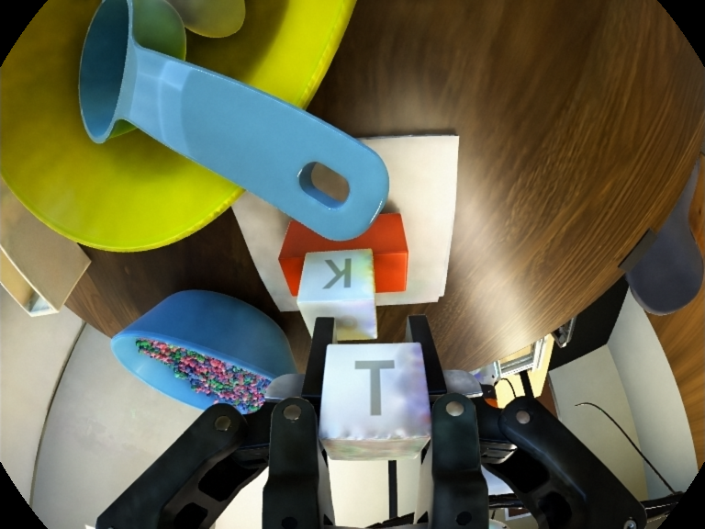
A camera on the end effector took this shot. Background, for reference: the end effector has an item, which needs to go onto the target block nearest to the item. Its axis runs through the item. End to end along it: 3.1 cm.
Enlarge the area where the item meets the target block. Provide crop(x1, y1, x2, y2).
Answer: crop(210, 230, 480, 500)
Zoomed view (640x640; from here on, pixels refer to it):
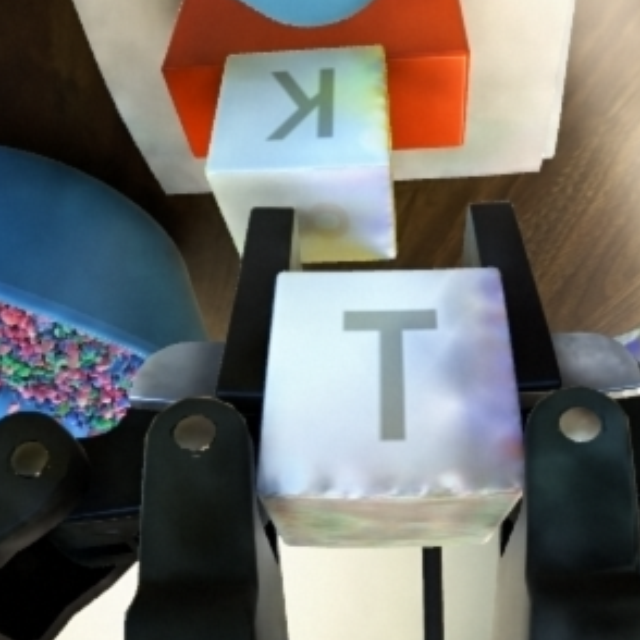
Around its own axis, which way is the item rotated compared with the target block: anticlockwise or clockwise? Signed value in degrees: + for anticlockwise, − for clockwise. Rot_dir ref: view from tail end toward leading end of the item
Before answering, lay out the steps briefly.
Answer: Across its leading end, its midline runs from (286, 324) to (486, 321)
Matched to the target block, that would run from (287, 327) to (486, 318)
So it's rolled about 3° clockwise
So: -3
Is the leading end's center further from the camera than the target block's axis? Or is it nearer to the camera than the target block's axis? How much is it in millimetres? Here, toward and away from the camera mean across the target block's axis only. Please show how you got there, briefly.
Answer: Leading end at (386, 324), target block at (307, 222)
Gap along the axis ≈ 21.1 mm
Pushed straight on, it lands at (383, 208)
Its miss has a component of 14.9 px nearer to the camera
Scale that way ≈ 3.31 px/mm
Offset = 14.9 / 3.31 = 4.5 mm
So: Nearer, 4.5 mm
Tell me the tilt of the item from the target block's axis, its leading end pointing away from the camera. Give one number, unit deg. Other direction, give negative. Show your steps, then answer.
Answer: If it were straight, the item would be seen about 66° from end-on
It's seen about 59° from end-on
Its tail end leans 66 - 59 = 7° nearer to the camera, so its leading end points further from the camera
So: 7
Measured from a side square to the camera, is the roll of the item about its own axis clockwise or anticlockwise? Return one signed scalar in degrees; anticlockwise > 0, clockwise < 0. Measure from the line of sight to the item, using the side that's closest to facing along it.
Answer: -2
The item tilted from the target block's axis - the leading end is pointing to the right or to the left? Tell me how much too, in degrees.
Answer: Right, 1°
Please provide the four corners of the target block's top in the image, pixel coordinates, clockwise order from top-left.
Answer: (202, 173), (391, 165), (397, 261), (242, 266)
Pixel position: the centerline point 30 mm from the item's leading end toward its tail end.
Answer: (389, 521)
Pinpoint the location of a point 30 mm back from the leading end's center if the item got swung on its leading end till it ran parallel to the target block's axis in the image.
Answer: (389, 526)
